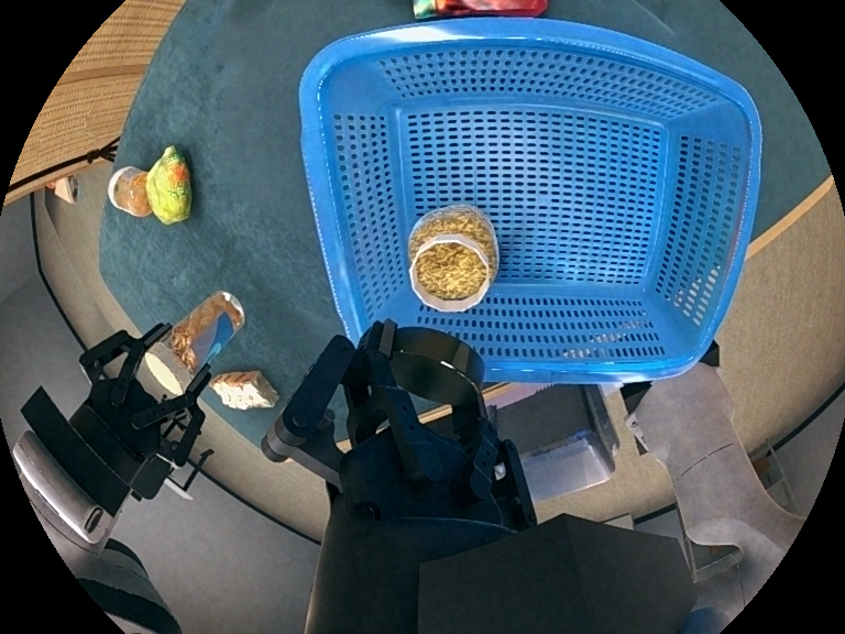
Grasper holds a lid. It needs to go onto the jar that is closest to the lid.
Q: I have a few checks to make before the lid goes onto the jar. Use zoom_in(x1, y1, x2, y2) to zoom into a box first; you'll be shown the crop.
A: zoom_in(290, 170, 590, 470)
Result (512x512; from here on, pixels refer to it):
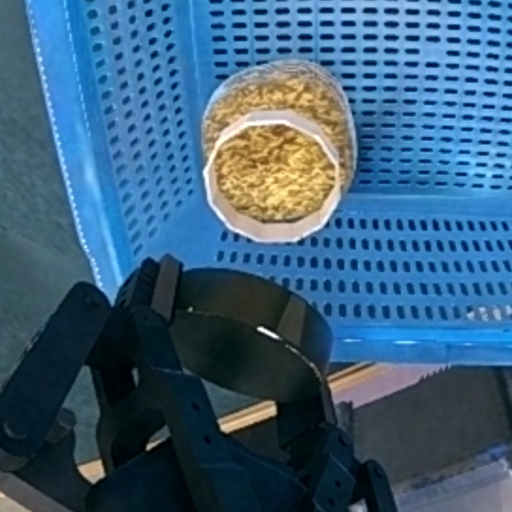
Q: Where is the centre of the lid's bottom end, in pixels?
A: [249, 320]
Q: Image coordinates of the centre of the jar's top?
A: [272, 185]
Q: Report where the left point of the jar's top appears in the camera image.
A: [204, 172]
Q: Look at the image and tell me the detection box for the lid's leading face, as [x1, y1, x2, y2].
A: [169, 265, 335, 364]
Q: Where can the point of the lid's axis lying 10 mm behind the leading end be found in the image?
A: [240, 343]
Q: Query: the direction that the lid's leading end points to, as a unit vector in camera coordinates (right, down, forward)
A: [0.35, -0.76, 0.54]
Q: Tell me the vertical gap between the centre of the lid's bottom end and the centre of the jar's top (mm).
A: 50.9
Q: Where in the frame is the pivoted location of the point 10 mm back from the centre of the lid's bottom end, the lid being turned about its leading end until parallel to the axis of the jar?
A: [246, 338]
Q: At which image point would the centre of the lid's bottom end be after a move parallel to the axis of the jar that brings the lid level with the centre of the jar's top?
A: [264, 246]
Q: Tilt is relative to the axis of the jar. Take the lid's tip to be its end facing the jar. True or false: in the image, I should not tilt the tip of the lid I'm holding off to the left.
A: False
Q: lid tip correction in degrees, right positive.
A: -9
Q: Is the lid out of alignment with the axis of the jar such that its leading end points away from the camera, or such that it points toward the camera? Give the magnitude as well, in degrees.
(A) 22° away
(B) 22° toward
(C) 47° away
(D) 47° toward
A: B
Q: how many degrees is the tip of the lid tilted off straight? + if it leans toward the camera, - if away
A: +22°
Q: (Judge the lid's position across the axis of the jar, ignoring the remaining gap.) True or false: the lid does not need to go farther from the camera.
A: True
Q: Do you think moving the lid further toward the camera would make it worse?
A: No
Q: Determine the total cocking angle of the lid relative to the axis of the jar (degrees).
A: 23
